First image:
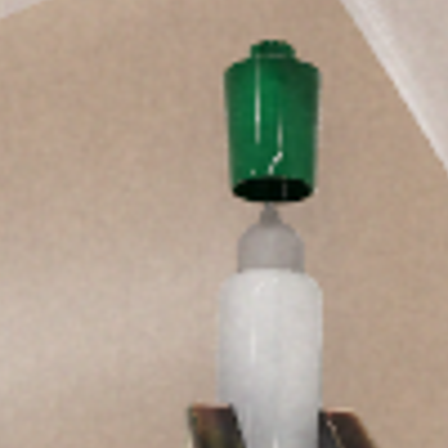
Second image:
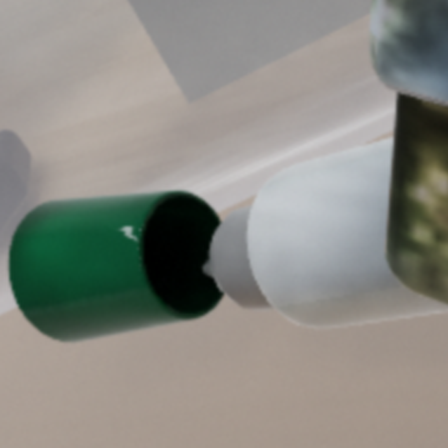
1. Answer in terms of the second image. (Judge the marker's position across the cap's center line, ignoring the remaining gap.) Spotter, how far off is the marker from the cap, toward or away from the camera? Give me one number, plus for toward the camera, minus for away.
-1.3 mm
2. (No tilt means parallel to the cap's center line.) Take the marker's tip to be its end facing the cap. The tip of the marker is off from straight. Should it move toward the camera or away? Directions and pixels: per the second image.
toward
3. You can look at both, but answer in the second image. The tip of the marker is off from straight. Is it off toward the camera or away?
away
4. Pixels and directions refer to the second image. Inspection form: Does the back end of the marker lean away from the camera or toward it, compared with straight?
The back end leans 3° toward the camera.
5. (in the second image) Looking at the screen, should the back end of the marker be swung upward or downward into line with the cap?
downward
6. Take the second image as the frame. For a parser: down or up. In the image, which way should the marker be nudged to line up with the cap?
up
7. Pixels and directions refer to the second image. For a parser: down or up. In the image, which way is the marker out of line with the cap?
down
